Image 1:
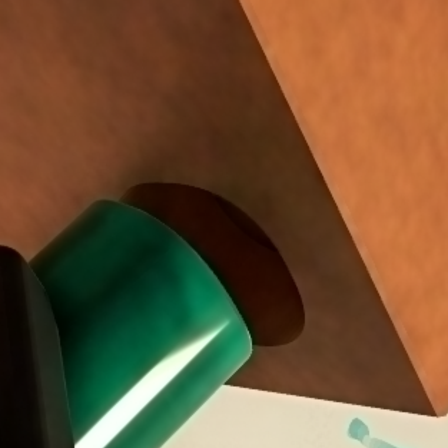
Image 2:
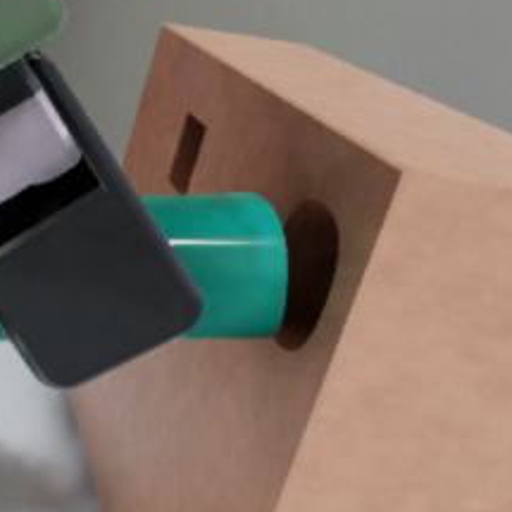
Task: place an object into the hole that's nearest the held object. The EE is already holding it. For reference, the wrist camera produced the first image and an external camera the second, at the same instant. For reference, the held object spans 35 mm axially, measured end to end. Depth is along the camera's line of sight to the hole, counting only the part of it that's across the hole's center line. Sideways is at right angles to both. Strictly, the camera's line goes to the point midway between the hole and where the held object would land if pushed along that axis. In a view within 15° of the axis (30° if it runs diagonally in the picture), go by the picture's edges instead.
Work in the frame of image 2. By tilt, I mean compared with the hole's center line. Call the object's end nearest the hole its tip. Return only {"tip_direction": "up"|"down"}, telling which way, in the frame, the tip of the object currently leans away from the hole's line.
{"tip_direction": "up"}
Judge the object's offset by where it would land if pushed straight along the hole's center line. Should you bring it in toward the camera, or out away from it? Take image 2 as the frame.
In toward the camera
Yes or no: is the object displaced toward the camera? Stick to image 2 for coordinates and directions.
No
